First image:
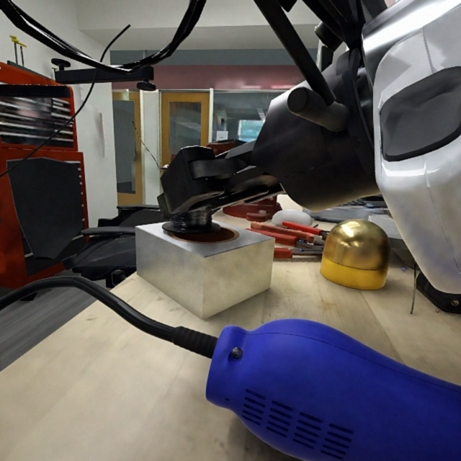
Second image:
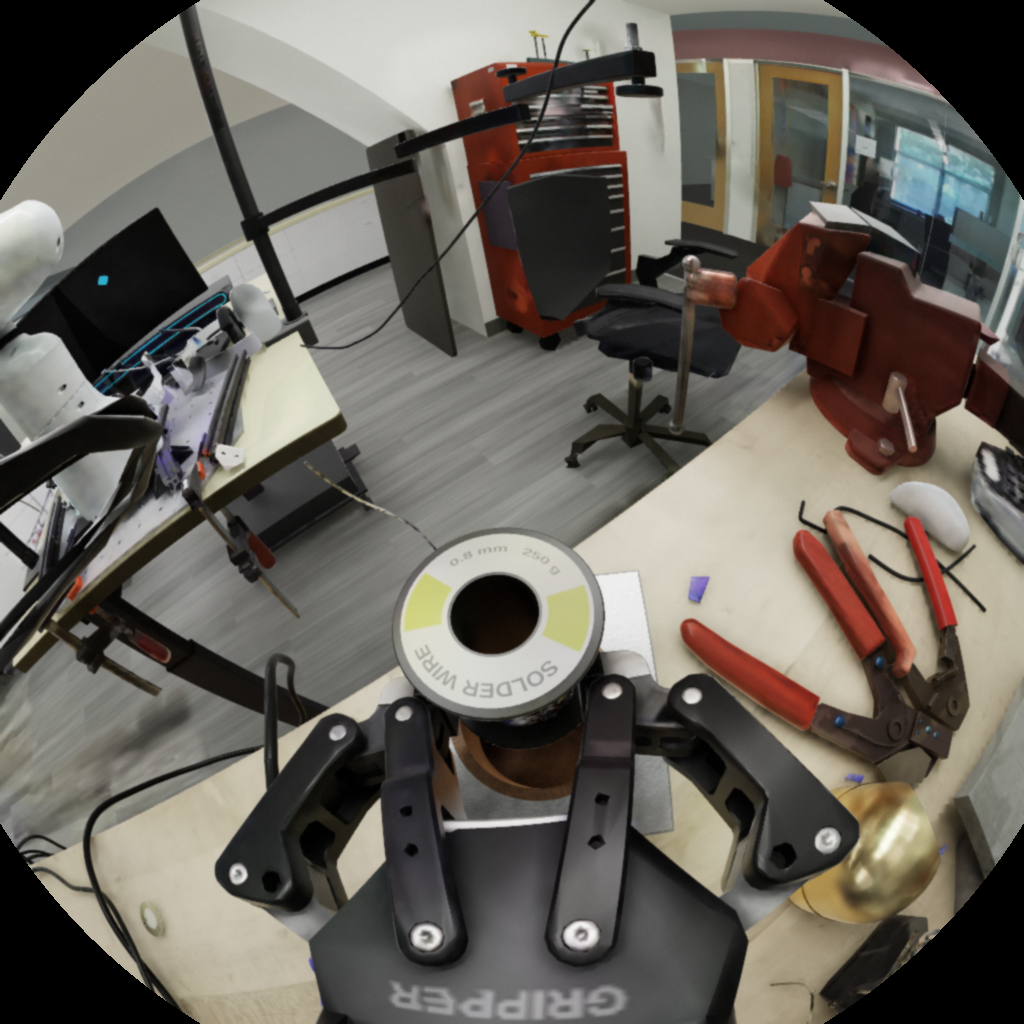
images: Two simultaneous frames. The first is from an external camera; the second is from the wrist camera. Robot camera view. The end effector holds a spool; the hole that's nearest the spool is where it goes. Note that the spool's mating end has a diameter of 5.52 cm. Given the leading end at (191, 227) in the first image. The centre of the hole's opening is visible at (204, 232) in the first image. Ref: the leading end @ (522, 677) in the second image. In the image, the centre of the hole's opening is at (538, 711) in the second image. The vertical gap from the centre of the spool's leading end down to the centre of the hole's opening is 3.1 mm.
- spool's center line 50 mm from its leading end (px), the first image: (192, 173)
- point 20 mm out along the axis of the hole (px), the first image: (204, 211)
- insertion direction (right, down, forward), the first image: [-0.06, 0.96, 0.26]
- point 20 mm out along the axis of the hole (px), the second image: (532, 699)
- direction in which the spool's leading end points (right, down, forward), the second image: [0.14, 0.64, 0.76]
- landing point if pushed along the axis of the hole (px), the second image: (523, 679)
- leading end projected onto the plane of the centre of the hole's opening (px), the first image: (191, 230)
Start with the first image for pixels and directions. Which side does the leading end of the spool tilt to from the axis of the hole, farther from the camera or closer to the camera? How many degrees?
closer, 2°
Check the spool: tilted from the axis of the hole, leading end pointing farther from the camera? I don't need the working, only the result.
no
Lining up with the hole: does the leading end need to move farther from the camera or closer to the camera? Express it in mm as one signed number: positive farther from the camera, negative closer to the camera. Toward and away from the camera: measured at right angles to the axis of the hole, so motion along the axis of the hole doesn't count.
-7
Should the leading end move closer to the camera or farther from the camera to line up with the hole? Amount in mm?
closer, 7 mm
